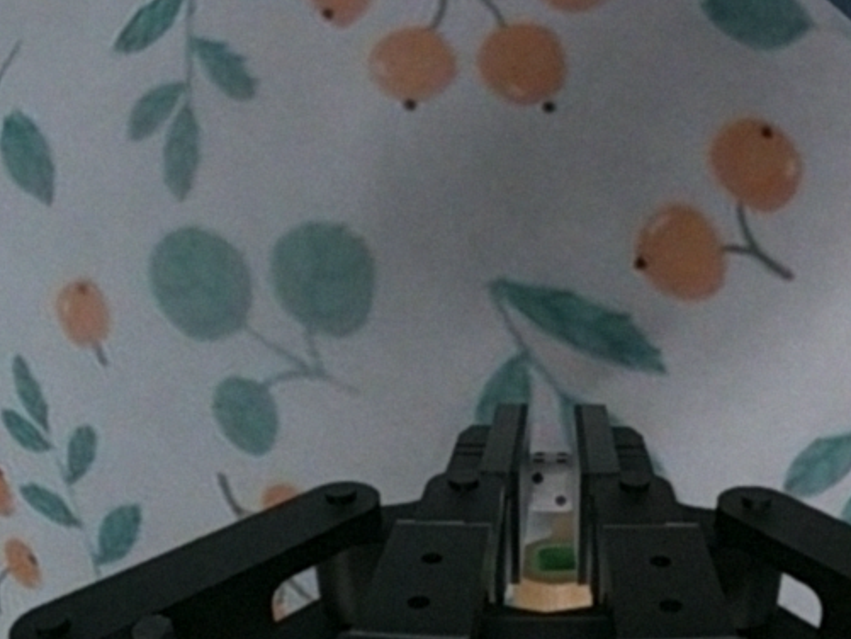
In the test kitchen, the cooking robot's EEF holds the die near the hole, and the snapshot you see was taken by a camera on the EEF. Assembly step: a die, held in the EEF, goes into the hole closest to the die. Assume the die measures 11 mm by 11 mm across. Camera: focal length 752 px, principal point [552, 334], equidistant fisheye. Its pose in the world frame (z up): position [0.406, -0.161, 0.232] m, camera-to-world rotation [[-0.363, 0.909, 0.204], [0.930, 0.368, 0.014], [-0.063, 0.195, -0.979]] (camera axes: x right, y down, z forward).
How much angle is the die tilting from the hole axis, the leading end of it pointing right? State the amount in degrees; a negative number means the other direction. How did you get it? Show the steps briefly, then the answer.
Leading end at [550, 505]
10 mm back along its center line: [550, 461]
If it were straight, that would be at [546, 462]
The difference has a component of 3.9 px right
At about 4.69 px/mm, that's 3.9 / 4.69 = 0.8 mm
Its tail end leans asin(0.8 / 10) = 5° that way, so its leading end points left
=> -5

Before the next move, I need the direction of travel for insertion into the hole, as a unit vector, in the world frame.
[0.90, 0.43, 0.00]

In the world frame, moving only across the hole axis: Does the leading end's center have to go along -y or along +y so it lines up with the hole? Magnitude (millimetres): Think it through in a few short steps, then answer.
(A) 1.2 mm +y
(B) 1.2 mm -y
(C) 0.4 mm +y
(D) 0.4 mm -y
Move right ≈ 1.8 mm, along [-0.43, 0.90, -0.09]
Move farther from the camera ≈ 4.7 mm, along [0.04, -0.08, -1.00]
y: 1.8 × 0.9 + 4.7 × -0.08 = 1.2 mm
=> A

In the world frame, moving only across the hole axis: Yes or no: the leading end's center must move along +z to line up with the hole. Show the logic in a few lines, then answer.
Move right ≈ 1.8 mm, along [-0.43, 0.90, -0.09]
Move farther from the camera ≈ 4.7 mm, along [0.04, -0.08, -1.00]
z: 1.8 × -0.09 + 4.7 × -1.0 = -4.9 mm
=> no

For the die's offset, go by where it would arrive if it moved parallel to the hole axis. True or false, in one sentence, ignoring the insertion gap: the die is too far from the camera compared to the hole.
False, it is not too far from the camera.

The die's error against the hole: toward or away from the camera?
Toward

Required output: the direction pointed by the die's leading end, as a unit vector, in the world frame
[0.93, 0.36, 0.06]
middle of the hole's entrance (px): [562, 558]
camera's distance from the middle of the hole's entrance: 17.6 cm
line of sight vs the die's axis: 69°
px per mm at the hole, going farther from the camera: 2.0
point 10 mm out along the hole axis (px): [559, 519]
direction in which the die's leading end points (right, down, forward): [-0.01, 0.99, 0.13]
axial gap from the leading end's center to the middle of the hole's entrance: 15.8 mm
